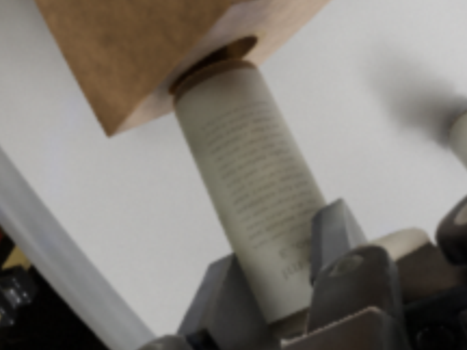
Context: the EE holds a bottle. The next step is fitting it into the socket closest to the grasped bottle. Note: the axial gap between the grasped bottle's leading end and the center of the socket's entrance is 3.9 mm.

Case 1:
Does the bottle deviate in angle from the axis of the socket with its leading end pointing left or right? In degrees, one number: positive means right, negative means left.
6.2
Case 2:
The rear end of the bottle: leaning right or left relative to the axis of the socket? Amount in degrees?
left, 6.2°
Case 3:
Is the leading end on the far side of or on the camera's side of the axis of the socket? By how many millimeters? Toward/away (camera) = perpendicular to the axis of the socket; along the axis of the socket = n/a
Can't tell exactly from this view: probably between 9 mm to the camera's side and 2 mm to the far side. A closer look or another angle would help.
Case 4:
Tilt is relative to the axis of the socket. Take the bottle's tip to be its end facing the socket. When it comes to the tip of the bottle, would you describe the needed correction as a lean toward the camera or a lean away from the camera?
Toward
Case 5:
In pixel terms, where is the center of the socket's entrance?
[213, 66]
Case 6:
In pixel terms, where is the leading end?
[213, 83]
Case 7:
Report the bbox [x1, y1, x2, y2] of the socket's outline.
[168, 35, 258, 95]
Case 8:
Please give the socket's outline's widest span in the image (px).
106 px
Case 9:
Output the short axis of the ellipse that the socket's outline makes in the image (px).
23 px
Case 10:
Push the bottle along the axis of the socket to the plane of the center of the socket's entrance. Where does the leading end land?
[205, 70]
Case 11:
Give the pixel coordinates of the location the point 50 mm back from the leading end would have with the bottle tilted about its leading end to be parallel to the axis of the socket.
[319, 253]
